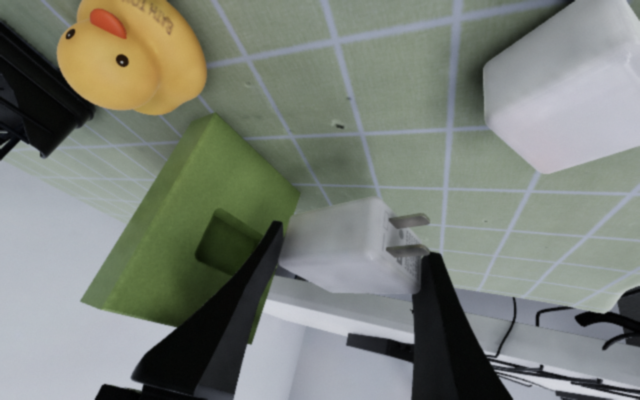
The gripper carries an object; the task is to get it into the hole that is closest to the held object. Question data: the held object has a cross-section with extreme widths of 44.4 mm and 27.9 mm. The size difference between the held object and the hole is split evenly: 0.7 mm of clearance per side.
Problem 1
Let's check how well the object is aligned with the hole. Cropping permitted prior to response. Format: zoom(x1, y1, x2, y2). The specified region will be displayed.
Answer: zoom(120, 40, 480, 400)
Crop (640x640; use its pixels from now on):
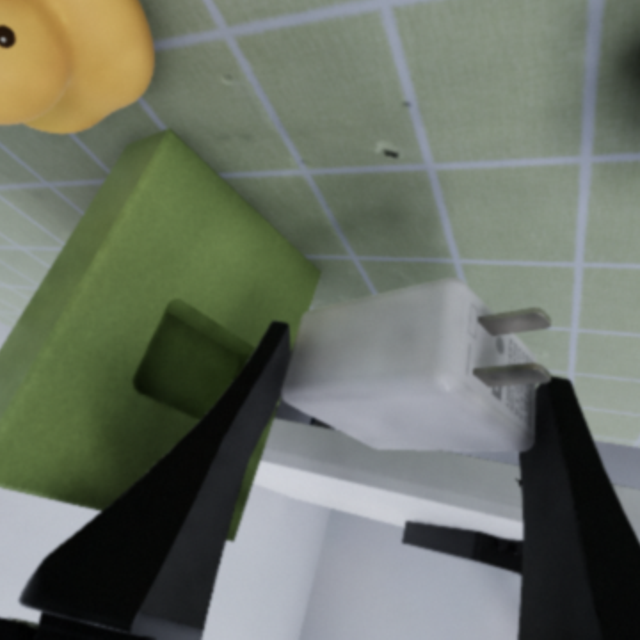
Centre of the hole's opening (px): [209, 370]
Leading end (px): [338, 382]
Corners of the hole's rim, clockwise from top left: [172, 293], [270, 357], [241, 439], [128, 388]
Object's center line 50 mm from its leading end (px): [491, 368]
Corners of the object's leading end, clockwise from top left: [300, 311], [387, 370], [372, 448], [274, 398]
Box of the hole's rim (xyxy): [128, 293, 270, 439]
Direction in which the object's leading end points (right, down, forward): [-0.75, 0.19, 0.63]
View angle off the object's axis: 47°
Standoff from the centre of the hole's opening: 37.2 mm
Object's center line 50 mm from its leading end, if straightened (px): [502, 391]
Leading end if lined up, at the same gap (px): [299, 374]
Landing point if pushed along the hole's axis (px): [250, 377]

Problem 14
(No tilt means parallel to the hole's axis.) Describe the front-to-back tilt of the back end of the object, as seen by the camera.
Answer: Leaning toward the camera

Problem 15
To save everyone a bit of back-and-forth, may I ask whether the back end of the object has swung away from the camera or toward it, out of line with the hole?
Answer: Toward

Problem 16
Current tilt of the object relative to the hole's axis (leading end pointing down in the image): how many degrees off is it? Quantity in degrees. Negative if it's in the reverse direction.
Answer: +6

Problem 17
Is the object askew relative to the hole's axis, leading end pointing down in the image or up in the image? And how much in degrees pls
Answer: Down, 6°

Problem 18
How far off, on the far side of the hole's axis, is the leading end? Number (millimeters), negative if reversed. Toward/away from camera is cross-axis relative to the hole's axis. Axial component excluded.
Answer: +18.0

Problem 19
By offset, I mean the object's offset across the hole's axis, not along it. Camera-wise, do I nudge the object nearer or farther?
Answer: nearer

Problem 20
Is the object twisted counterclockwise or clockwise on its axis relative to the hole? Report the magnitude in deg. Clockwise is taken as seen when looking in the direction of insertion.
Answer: Clockwise, 1°
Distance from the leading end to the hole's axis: 18.0 mm
